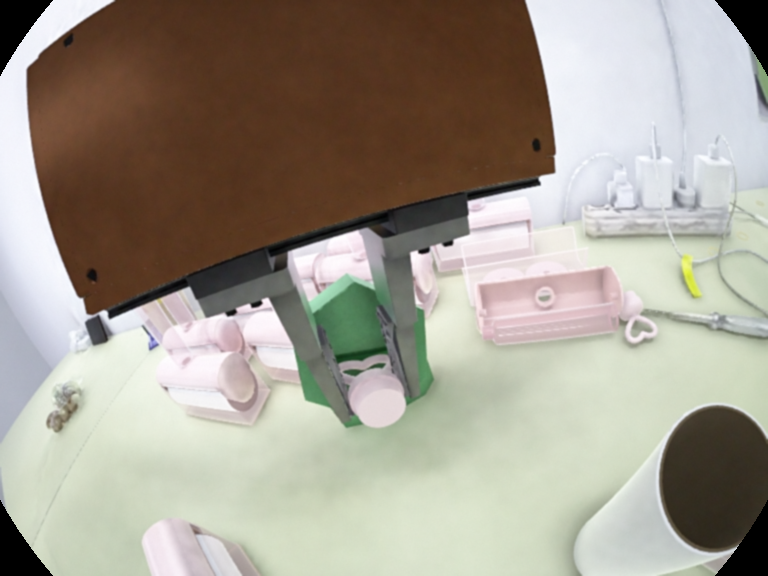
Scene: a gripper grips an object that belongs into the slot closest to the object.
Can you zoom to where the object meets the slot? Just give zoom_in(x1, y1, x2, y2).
zoom_in(280, 290, 440, 450)
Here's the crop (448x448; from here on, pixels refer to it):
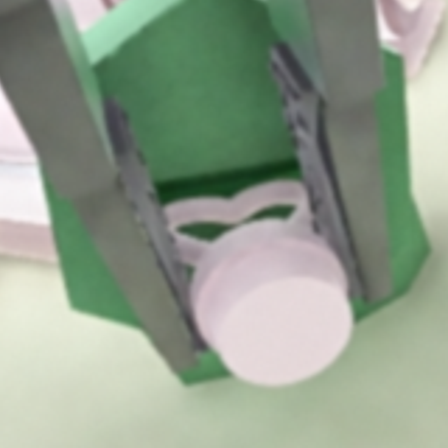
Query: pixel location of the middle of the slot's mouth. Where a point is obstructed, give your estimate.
(234, 189)
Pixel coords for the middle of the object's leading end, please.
(226, 197)
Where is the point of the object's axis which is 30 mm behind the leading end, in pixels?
(269, 294)
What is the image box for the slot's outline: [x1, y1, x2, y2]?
[138, 155, 328, 222]
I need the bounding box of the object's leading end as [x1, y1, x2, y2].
[158, 176, 293, 216]
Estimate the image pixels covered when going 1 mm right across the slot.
5.7
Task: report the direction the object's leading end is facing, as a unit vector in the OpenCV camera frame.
[-0.27, -0.26, 0.93]
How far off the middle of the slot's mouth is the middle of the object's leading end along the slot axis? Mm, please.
0.6 mm
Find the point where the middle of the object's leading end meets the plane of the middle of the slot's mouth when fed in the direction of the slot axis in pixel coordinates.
(226, 195)
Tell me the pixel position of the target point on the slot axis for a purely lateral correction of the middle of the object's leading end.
(235, 191)
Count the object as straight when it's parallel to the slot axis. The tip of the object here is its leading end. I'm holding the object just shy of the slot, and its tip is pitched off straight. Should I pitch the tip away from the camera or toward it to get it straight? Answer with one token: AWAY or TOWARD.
AWAY
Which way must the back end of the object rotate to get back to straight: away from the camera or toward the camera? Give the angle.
Toward the camera, 5°
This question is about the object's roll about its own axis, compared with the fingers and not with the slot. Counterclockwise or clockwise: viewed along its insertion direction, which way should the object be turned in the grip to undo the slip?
It should be turned counterclockwise in the grip.
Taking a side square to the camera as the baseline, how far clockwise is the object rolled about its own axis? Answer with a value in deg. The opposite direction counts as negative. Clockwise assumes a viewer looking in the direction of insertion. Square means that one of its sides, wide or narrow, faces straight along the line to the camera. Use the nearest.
+12
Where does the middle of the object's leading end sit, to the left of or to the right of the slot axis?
Left
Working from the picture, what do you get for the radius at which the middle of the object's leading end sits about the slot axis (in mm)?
1.9 mm
